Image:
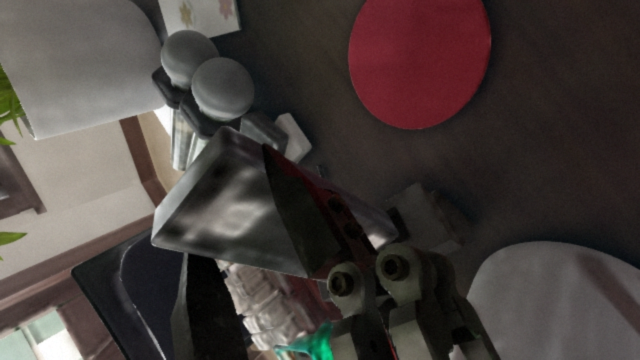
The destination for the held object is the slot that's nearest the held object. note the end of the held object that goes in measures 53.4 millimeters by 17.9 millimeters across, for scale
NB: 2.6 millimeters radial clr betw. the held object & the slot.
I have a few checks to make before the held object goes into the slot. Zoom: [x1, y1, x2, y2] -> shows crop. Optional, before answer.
[120, 10, 470, 360]
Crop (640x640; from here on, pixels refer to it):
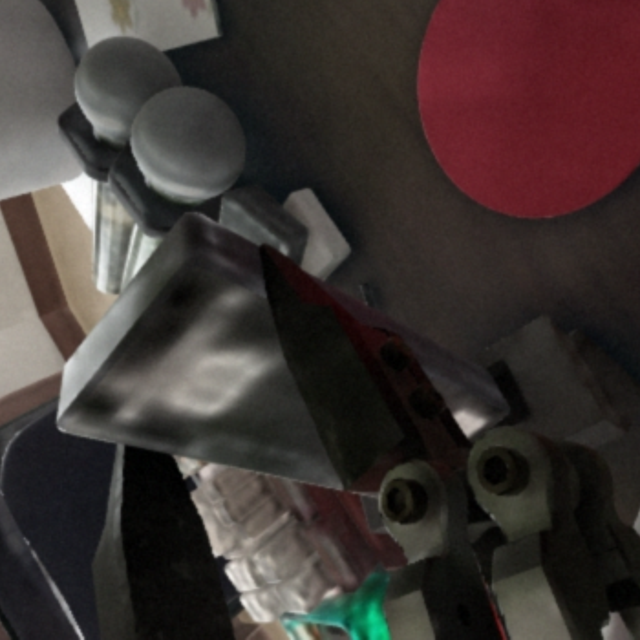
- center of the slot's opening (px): [445, 427]
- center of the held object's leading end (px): [443, 438]
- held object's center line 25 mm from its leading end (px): [395, 421]
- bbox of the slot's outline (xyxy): [371, 357, 534, 492]
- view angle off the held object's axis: 38°
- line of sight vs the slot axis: 30°
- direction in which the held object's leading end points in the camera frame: [0.68, 0.36, 0.64]
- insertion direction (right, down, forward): [0.59, 0.32, 0.74]
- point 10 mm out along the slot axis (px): [430, 422]
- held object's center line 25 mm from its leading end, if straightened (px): [403, 426]
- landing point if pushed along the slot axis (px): [447, 439]
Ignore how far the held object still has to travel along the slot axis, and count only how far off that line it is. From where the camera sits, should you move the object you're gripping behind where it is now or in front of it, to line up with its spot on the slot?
Behind
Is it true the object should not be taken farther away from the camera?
No
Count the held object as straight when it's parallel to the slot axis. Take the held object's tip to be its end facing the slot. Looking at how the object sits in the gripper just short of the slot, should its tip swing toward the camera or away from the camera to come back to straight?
Its tip should swing 8° away from the camera.
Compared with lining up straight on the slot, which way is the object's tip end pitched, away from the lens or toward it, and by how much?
Toward the lens, 8°
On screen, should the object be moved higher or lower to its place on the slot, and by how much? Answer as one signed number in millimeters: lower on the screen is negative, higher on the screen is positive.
+3.9 mm
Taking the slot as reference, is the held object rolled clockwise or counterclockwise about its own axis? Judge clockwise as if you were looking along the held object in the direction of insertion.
counterclockwise
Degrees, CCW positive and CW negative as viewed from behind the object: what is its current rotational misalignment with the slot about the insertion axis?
7°
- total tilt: 8°
